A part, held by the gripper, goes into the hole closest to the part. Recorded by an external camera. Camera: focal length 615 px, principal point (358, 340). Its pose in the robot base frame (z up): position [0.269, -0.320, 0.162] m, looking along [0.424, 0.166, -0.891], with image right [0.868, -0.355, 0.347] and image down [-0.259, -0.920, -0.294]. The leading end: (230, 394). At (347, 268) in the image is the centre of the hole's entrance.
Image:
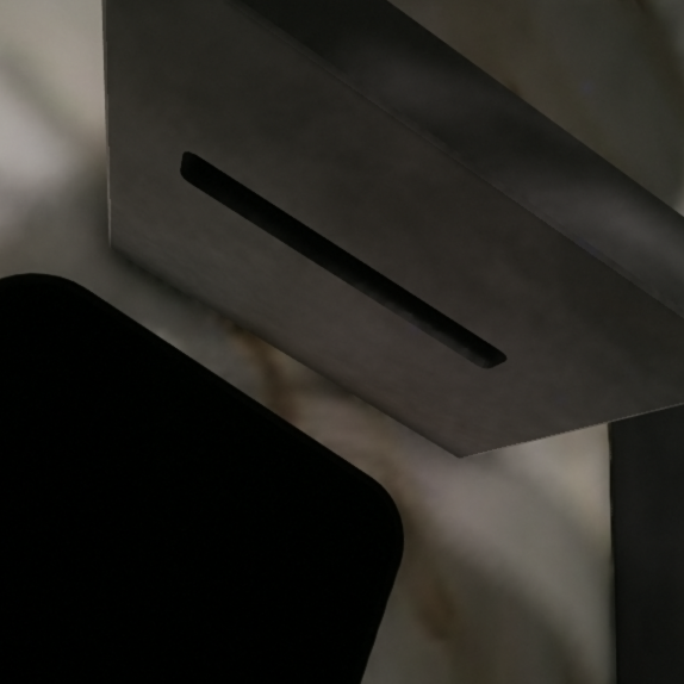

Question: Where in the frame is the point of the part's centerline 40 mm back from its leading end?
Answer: (68, 649)

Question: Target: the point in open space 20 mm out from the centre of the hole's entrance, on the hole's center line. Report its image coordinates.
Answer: (300, 350)

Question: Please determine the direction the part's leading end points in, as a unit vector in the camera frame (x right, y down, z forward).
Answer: [0.35, -0.70, 0.62]

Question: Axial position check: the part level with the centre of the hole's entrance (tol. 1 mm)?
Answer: no

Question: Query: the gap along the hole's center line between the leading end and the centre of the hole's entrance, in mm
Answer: 35.7 mm

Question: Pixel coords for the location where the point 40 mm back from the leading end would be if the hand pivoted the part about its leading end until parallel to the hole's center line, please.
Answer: (76, 650)

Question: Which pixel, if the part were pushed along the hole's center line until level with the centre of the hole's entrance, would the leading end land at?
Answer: (328, 232)

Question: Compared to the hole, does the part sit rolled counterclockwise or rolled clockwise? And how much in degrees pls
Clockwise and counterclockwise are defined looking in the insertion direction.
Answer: clockwise, 4°

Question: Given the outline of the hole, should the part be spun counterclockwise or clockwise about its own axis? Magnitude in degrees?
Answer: counterclockwise, 4°

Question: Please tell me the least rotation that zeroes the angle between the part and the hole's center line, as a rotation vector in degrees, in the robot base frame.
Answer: [8, -10, 2]

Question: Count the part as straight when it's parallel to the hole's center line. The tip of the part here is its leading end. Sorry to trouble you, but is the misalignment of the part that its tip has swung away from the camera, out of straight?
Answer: Yes

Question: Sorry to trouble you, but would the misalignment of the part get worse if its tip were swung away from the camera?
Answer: Yes

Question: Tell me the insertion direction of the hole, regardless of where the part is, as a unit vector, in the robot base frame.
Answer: [0.75, 0.66, 0.00]

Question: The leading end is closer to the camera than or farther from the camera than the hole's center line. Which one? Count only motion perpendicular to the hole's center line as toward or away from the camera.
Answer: closer
